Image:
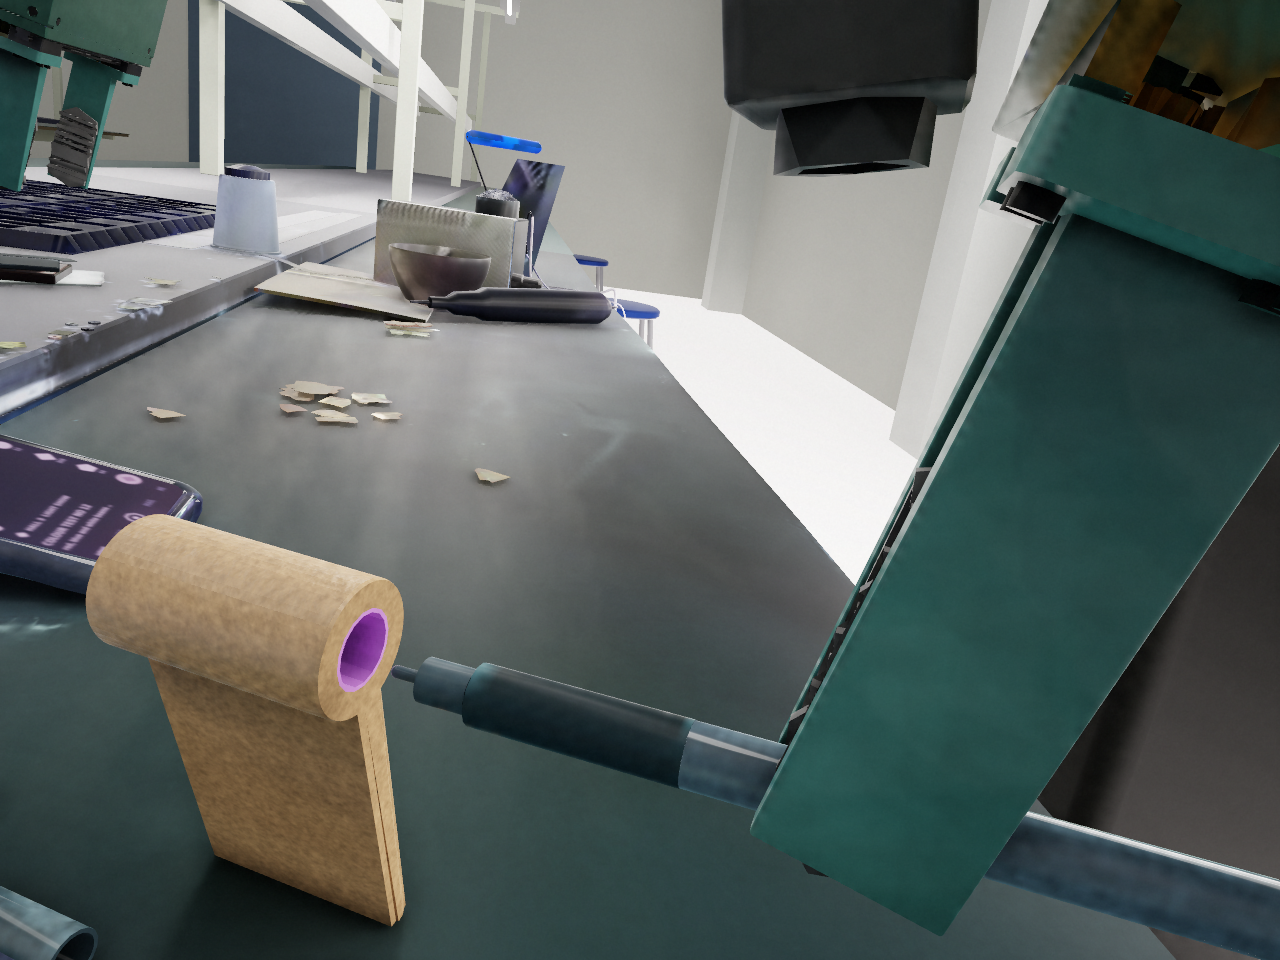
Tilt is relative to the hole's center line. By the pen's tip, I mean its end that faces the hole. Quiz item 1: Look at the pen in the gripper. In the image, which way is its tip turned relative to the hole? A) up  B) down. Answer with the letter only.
B
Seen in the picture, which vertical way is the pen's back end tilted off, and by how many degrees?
Up, 2°
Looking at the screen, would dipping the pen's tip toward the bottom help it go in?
No
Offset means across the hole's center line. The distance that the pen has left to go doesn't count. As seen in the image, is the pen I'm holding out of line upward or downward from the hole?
downward
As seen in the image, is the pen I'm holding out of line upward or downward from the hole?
downward
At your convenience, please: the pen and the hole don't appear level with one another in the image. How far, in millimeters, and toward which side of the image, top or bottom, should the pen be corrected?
Toward the top, 1.5 mm
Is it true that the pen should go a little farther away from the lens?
Yes
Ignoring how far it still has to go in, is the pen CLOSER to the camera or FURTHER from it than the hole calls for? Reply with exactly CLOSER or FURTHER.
CLOSER
